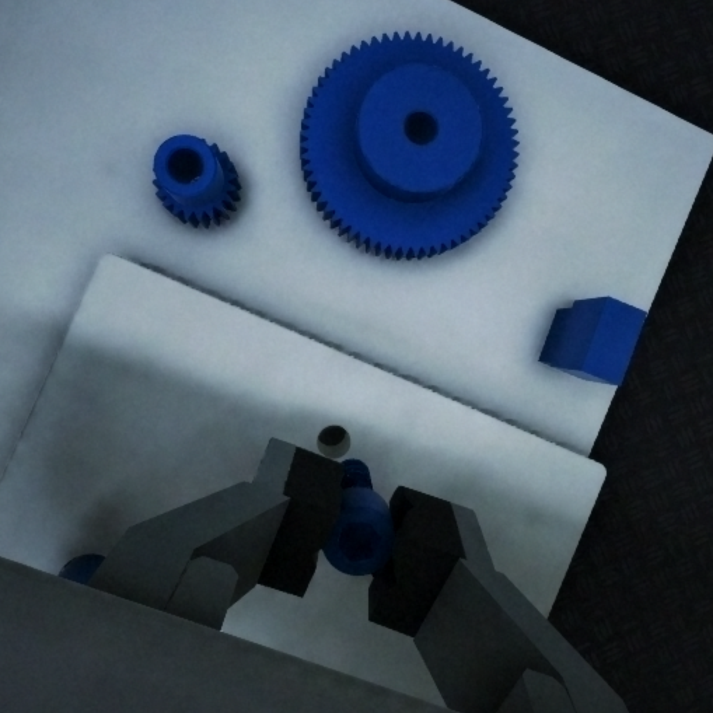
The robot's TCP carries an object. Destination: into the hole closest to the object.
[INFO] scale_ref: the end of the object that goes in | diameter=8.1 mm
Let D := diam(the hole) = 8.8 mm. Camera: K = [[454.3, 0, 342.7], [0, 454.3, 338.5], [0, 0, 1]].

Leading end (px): [351, 474]
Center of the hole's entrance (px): [334, 442]
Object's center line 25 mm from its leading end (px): [357, 533]
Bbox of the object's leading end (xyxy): [334, 457, 369, 491]
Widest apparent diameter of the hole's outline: 33 px
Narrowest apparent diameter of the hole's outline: 32 px
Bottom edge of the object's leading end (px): [351, 492]
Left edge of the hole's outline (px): [317, 442]
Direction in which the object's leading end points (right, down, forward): [-0.02, -0.11, 0.99]
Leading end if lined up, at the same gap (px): [339, 461]
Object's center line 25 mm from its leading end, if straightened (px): [366, 518]
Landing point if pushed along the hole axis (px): [344, 453]

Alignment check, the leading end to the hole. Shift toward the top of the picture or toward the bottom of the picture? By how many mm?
Up, 3.1 mm

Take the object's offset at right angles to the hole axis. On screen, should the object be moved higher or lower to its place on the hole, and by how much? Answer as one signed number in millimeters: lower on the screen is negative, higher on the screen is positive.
+3.1 mm

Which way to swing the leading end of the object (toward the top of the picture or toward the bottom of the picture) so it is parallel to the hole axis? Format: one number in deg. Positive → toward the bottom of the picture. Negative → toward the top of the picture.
6

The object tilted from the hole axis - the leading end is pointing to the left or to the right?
Right

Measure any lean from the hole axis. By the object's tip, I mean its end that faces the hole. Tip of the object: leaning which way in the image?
Right
